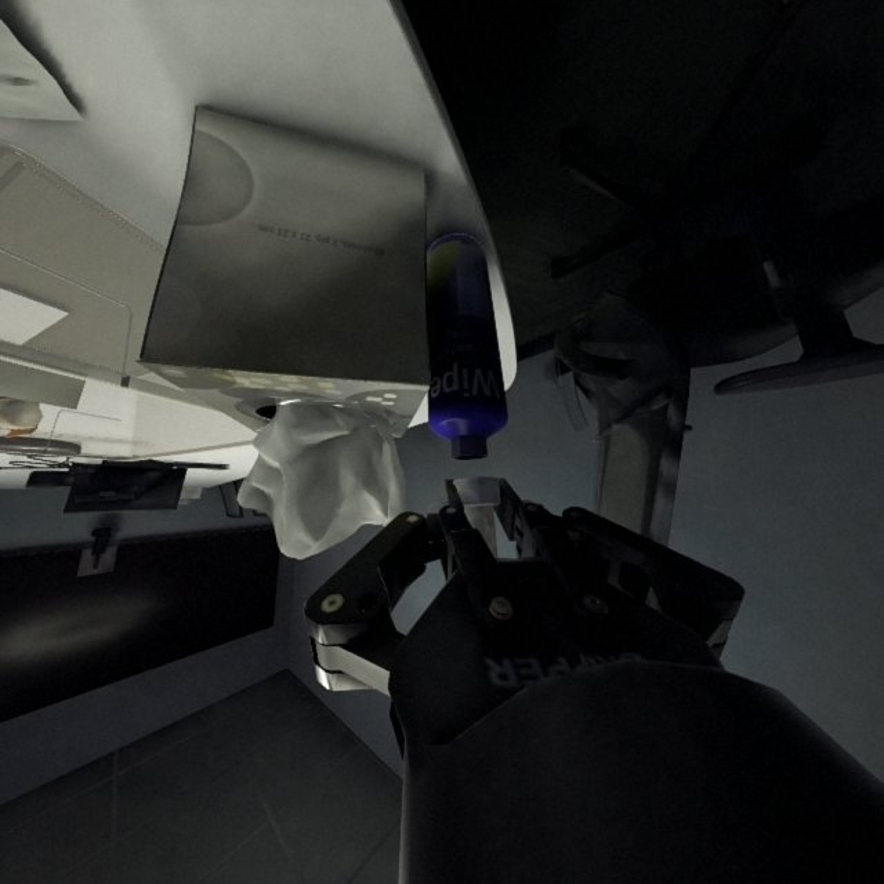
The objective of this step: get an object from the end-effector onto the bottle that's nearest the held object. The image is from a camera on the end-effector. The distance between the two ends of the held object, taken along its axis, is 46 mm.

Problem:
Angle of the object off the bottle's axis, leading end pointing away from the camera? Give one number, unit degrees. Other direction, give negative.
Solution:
5
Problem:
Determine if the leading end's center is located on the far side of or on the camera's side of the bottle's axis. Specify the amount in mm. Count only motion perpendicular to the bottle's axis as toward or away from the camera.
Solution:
Can't tell exactly from this view: probably between 6 mm to the camera's side and 19 mm to the far side. I'd look again from closer, or from another side.
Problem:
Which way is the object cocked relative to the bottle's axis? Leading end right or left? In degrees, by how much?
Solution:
1° left
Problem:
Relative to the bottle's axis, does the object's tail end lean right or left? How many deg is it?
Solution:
1° right
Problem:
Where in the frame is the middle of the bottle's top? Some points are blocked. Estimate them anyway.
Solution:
(470, 457)
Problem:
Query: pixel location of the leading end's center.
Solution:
(475, 480)
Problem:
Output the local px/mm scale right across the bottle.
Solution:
1.6
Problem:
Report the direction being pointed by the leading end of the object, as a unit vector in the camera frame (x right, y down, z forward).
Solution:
[-0.04, -0.96, 0.29]
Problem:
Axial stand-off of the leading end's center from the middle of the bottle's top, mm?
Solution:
14 mm
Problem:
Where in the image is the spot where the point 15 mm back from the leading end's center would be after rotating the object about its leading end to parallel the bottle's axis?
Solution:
(477, 505)
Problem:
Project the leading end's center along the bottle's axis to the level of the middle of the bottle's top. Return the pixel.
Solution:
(474, 458)
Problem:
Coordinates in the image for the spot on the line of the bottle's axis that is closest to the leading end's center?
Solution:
(471, 480)
